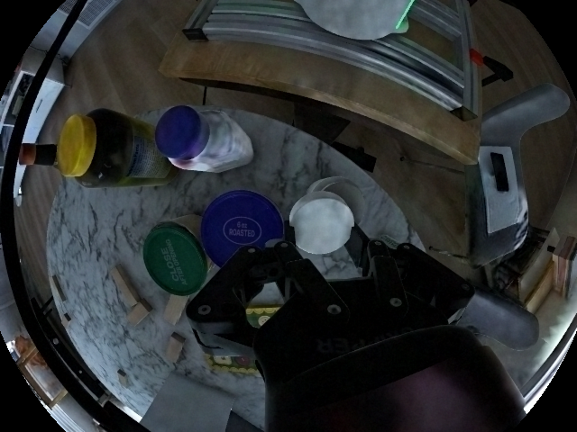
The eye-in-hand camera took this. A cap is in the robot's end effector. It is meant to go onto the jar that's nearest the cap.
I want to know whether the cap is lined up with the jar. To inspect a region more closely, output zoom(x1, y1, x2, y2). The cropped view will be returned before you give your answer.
zoom(250, 160, 390, 300)
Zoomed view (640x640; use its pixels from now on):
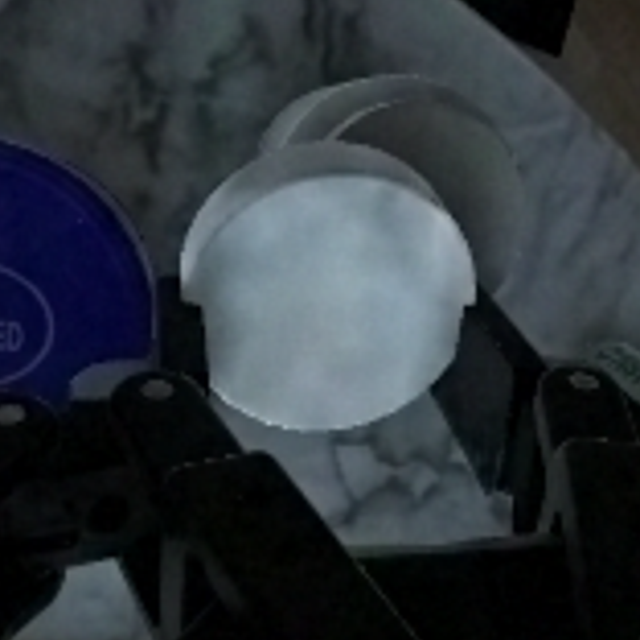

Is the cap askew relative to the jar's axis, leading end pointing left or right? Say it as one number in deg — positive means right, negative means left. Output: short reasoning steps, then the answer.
Leading end at (319, 272)
10 mm back along its center line: (330, 300)
If it were straight, that would be at (326, 282)
The difference has a component of 3.9 px right
At about 6.19 px/mm, that's 3.9 / 6.19 = 0.6 mm
Its tail end leans asin(0.6 / 10) = 3° that way, so its leading end points left
=> -3

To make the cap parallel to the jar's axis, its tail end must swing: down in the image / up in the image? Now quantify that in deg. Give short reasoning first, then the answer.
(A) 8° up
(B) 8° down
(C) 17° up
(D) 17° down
Leading end at (319, 272)
10 mm back along its center line: (330, 300)
If it were straight, that would be at (326, 282)
The difference has a component of 18.3 px down in the image
At about 6.2 px/mm, that's 18.3 / 6.2 = 3.0 mm
Its tail end leans asin(3.0 / 10) = 17° that way, so its leading end points up in the image
=> C

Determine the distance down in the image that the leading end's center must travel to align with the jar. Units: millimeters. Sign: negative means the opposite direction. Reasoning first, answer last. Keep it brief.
Leading end at (319, 272), jar at (418, 216)
Gap along the axis ≈ 7.5 mm
Pushed straight on, it lands at (315, 265)
Its miss has a component of 49.9 px down in the image
Scale that way ≈ 5.64 px/mm
Offset = 49.9 / 5.64 = 8.8 mm
=> -8.8

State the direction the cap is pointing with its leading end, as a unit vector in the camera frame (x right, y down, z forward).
[-0.03, -0.43, 0.90]

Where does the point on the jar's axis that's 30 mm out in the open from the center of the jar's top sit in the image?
(461, 237)

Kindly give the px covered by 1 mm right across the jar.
5.4
